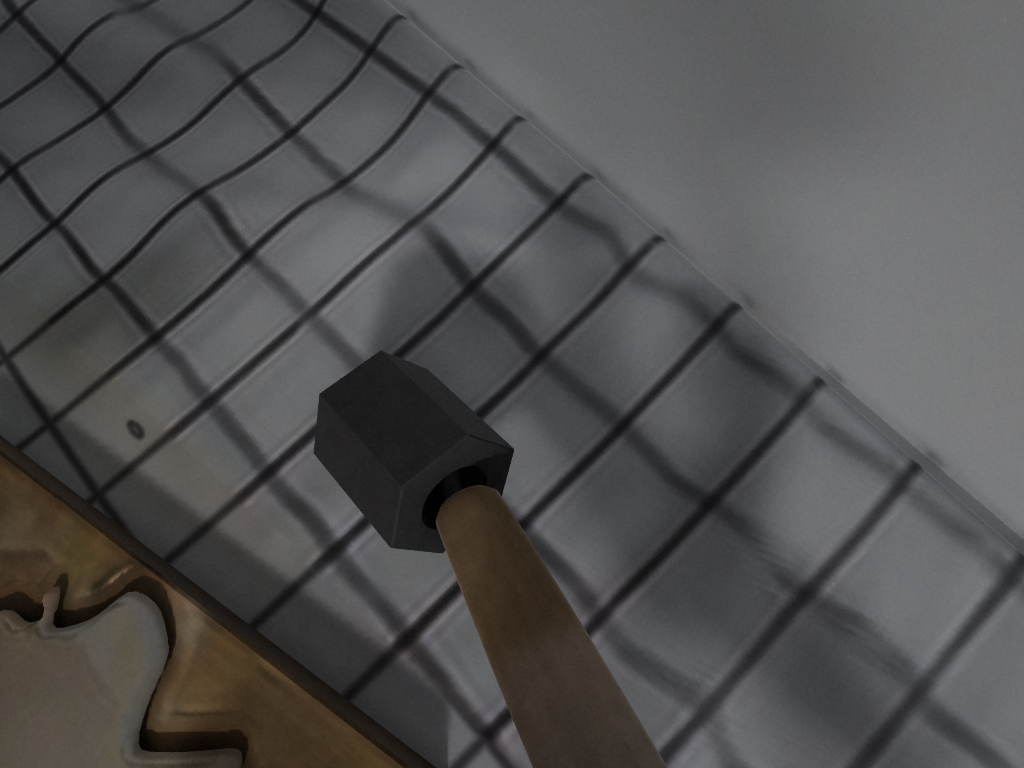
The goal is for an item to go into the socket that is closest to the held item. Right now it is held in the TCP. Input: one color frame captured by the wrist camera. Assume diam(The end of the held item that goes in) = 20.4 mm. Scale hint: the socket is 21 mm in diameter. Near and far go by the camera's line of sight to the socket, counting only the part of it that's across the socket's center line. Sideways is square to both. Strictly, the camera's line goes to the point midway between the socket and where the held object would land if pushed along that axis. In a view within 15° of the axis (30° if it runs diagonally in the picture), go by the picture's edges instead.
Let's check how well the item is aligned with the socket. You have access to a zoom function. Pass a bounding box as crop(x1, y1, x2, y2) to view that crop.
crop(330, 370, 720, 760)
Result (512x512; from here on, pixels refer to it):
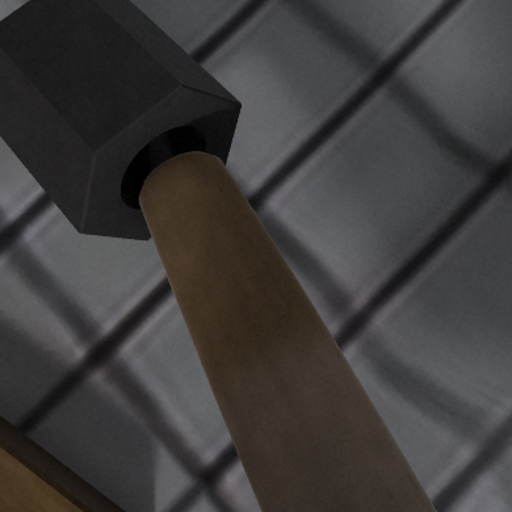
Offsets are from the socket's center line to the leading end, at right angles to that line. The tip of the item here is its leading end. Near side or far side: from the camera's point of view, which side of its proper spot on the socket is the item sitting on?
Near side
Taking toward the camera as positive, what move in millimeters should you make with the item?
-2 mm
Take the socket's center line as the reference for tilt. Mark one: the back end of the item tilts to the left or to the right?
left
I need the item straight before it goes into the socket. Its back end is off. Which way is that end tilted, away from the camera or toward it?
Away from the camera.
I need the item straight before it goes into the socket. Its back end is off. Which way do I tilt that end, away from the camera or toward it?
Toward the camera.
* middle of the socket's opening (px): (164, 168)
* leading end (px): (175, 171)
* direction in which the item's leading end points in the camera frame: [-0.43, -0.70, 0.57]
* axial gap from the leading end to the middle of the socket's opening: 0.004 m
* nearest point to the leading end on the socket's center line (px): (175, 180)
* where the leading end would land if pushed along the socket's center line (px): (164, 159)
